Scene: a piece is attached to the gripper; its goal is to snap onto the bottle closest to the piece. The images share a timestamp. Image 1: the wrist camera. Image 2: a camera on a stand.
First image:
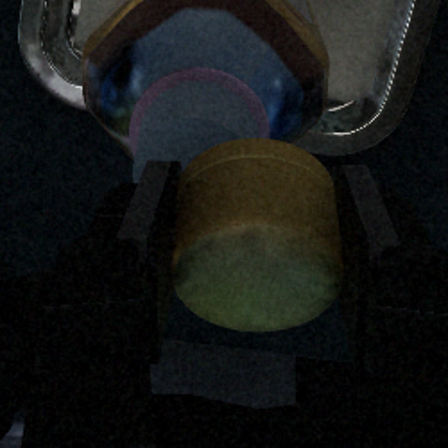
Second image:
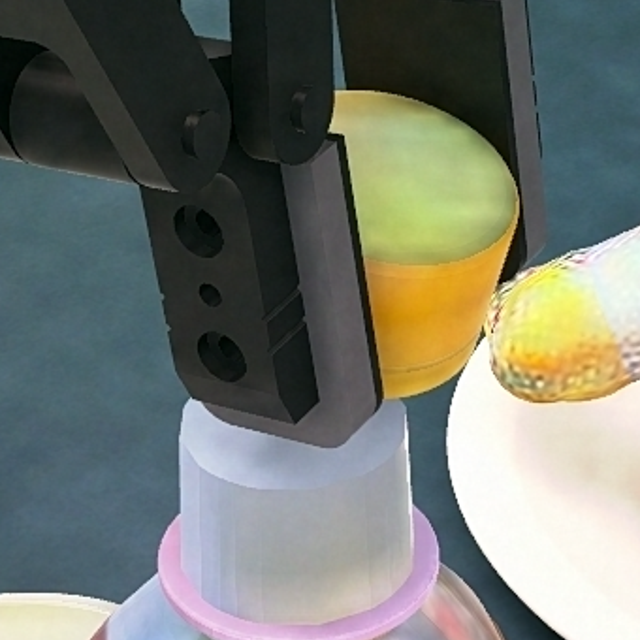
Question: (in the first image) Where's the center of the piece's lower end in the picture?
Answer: (255, 195)
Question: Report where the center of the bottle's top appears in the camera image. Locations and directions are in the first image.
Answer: (194, 175)
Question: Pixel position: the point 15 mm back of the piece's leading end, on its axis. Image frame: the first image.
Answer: (255, 255)
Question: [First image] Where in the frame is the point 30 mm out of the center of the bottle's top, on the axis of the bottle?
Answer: (184, 257)
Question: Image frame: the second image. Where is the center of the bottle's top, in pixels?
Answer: (293, 422)
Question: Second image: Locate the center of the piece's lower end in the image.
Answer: (345, 304)
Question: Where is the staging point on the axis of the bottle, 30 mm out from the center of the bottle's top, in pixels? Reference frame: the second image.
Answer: (280, 203)
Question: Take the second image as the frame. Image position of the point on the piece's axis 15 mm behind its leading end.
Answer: (373, 211)
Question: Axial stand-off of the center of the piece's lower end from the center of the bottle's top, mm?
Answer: 9 mm
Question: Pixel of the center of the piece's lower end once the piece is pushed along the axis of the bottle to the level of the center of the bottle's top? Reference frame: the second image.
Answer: (348, 366)
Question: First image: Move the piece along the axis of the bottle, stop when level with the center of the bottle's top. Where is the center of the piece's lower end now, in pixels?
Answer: (254, 174)
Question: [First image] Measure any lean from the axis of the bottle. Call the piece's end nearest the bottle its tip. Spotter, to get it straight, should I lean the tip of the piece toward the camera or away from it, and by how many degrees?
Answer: Away from the camera, 17°
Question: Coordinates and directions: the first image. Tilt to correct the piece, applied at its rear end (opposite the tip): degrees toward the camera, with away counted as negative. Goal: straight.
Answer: 17°
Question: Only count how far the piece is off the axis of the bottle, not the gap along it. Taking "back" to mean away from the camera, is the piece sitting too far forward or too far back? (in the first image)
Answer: too far forward
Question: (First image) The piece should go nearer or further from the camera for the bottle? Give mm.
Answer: Further, 1 mm.
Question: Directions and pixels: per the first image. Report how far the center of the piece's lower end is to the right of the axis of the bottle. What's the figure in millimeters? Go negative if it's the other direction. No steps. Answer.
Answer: 13
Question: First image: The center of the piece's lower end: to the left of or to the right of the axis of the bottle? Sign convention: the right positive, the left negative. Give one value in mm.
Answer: 13
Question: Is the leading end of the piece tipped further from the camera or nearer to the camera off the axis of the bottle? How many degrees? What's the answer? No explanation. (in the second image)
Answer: 10° further
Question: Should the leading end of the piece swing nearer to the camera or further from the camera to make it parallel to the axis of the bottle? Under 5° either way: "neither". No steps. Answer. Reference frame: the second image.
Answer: Nearer
